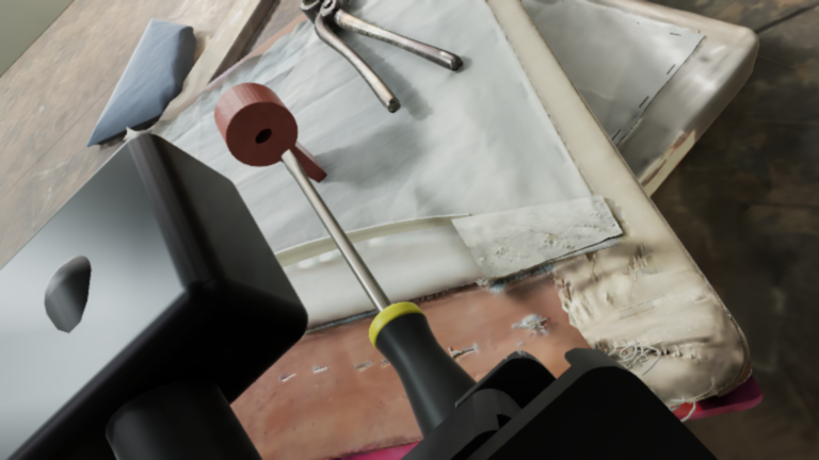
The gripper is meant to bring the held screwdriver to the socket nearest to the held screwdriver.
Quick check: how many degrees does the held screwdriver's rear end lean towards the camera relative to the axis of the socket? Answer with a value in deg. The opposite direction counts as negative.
0.7
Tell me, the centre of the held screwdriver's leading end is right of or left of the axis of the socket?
right
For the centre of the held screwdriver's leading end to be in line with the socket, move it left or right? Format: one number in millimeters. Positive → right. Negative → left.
-6
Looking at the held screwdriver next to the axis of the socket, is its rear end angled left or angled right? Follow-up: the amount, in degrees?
0.8° left
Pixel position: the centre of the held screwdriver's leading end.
(285, 153)
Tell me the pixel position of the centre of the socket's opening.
(263, 136)
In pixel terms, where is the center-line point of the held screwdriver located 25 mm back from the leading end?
(297, 172)
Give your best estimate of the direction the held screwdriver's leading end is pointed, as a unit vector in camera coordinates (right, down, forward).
[-0.49, -0.60, 0.64]
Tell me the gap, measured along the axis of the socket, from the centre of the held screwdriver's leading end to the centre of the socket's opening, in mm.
28
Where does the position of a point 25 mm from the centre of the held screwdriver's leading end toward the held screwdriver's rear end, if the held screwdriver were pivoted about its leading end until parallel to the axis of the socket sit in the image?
(298, 172)
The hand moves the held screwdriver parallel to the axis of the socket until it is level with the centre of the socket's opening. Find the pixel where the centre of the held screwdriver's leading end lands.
(271, 133)
